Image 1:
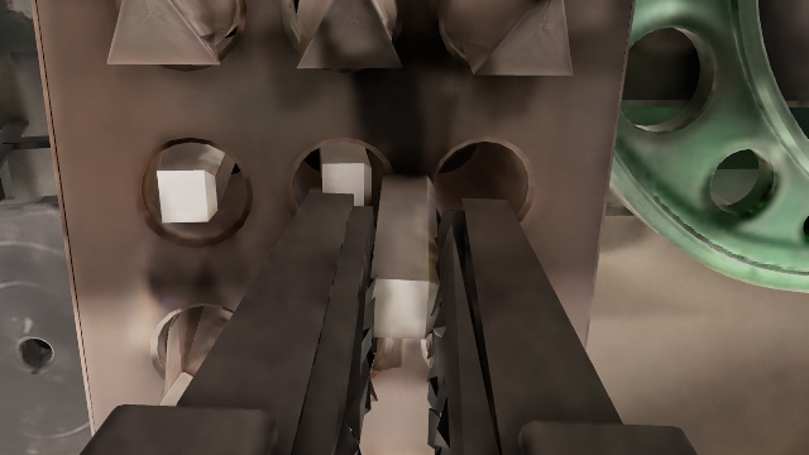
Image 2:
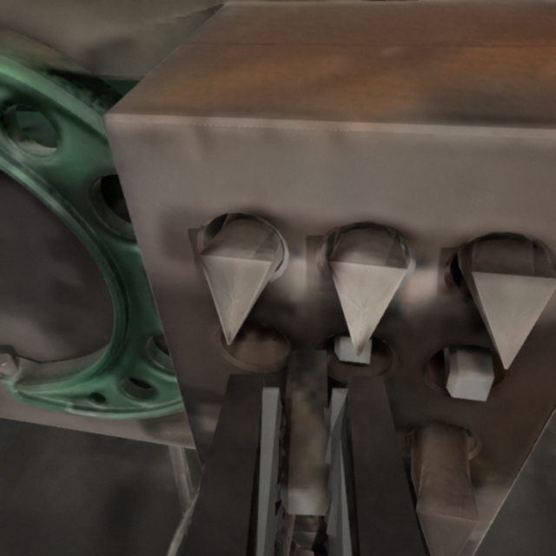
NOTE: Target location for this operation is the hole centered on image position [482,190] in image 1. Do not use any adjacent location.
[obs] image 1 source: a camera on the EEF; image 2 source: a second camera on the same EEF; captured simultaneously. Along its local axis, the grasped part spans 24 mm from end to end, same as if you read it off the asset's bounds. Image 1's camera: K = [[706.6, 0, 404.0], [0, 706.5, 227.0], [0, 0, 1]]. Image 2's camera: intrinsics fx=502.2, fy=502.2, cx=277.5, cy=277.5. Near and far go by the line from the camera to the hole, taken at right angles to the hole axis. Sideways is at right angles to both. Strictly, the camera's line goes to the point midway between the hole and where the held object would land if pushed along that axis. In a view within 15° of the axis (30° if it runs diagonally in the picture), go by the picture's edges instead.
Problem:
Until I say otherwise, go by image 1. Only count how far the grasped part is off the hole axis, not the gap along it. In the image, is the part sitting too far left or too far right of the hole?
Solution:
Left
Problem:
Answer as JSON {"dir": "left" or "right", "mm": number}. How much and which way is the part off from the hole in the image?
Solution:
{"dir": "left", "mm": 7.9}
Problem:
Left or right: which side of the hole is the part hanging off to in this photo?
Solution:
left
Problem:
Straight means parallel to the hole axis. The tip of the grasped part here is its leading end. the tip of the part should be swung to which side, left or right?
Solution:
left
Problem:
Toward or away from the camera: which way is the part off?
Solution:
Toward the camera
